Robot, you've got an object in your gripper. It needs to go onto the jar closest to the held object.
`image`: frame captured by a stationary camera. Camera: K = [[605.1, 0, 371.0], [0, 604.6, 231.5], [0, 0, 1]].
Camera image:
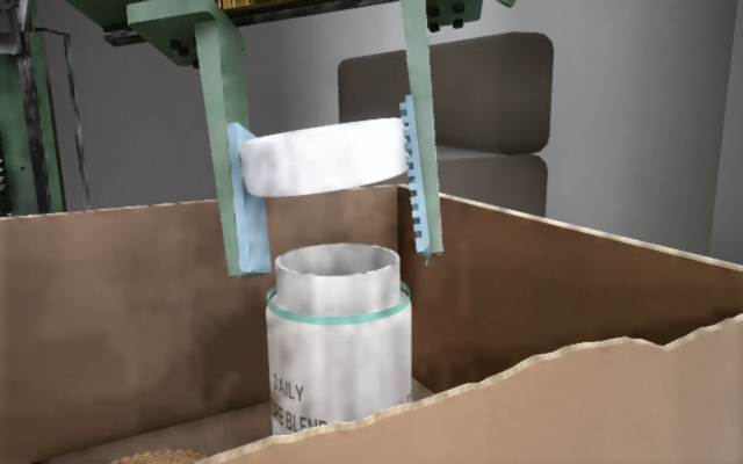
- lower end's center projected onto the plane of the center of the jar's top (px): (332, 271)
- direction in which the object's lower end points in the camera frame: [0.14, 0.97, 0.22]
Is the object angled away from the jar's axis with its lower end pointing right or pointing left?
right
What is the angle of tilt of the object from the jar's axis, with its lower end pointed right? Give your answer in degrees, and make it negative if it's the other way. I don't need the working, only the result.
+7
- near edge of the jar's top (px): (338, 276)
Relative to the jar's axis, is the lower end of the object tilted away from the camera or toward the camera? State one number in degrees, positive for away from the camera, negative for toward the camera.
-1
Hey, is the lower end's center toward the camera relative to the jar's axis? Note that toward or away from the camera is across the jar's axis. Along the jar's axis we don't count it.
yes
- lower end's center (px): (329, 180)
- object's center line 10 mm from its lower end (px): (324, 148)
